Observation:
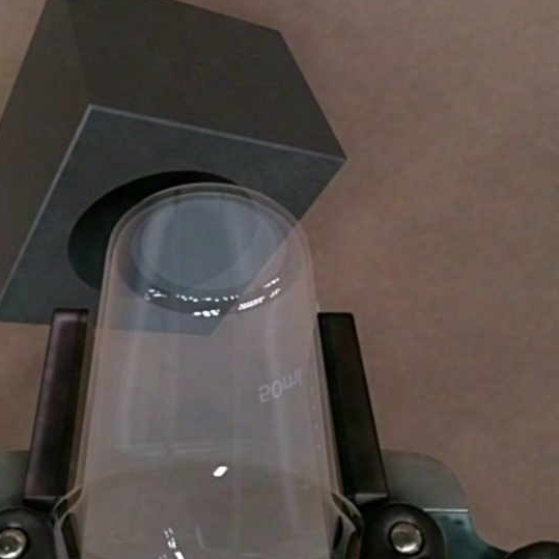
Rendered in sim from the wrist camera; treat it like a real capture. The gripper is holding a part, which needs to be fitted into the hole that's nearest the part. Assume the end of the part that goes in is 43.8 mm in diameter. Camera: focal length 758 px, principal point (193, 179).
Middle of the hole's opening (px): (165, 239)
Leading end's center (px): (208, 245)
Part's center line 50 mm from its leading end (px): (206, 466)
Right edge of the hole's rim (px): (257, 212)
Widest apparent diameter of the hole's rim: 194 px
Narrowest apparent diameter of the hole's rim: 120 px
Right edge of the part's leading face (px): (303, 235)
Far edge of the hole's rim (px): (182, 291)
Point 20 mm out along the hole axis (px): (182, 304)
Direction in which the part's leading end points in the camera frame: [0.02, -0.70, 0.72]
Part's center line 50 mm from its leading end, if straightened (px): (278, 464)

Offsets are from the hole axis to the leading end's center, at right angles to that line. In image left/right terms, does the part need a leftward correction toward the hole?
Yes

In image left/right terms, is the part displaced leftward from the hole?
No

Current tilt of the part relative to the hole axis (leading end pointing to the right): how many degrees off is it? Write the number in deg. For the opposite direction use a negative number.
14

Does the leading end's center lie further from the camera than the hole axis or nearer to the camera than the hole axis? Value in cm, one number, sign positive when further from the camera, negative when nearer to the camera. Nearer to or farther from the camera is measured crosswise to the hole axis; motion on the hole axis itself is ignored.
-1.7

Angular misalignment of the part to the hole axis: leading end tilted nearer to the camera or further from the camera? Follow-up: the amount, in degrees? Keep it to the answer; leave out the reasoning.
Further, 5 deg

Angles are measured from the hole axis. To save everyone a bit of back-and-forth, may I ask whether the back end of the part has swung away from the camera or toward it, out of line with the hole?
Toward
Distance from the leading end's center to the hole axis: 1.9 cm
